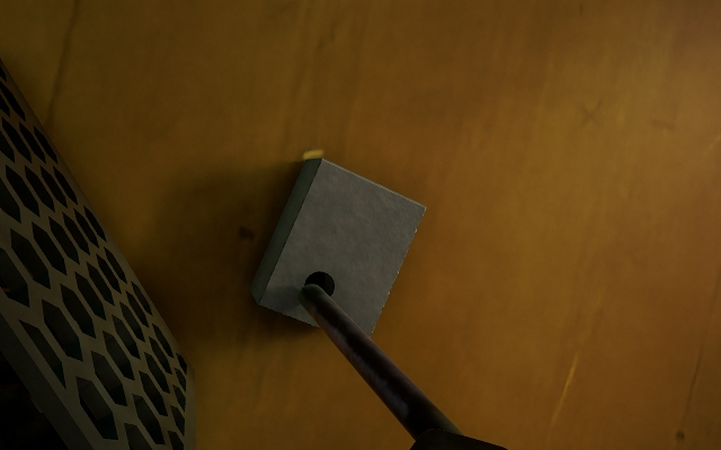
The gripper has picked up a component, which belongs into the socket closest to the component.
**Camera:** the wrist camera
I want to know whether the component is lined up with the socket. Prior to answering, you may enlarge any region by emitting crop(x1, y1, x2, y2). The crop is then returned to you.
crop(250, 240, 370, 360)
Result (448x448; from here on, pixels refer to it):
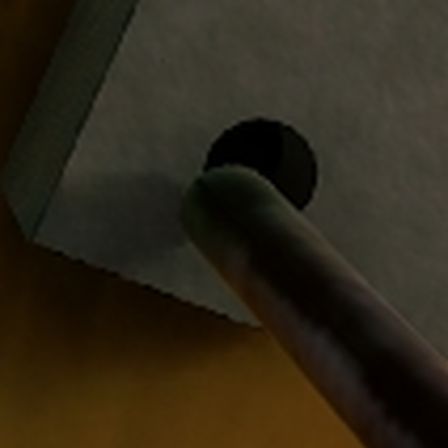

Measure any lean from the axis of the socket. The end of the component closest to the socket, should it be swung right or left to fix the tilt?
It should be swung right.

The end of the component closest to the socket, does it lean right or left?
It leans left.

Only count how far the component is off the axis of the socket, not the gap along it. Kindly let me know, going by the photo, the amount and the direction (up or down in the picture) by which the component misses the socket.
Down, 2 mm

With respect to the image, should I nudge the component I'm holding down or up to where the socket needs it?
up

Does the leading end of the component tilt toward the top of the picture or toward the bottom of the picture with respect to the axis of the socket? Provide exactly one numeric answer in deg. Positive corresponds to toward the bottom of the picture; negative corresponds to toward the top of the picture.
-10

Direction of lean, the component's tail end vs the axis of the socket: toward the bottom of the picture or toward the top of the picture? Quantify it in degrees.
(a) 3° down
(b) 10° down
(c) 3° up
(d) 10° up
b
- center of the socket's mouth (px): (261, 173)
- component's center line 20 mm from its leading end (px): (295, 285)
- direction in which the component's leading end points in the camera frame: [-0.39, -0.26, 0.88]
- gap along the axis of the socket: 4 mm
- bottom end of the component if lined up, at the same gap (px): (269, 181)
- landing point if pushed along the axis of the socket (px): (212, 194)
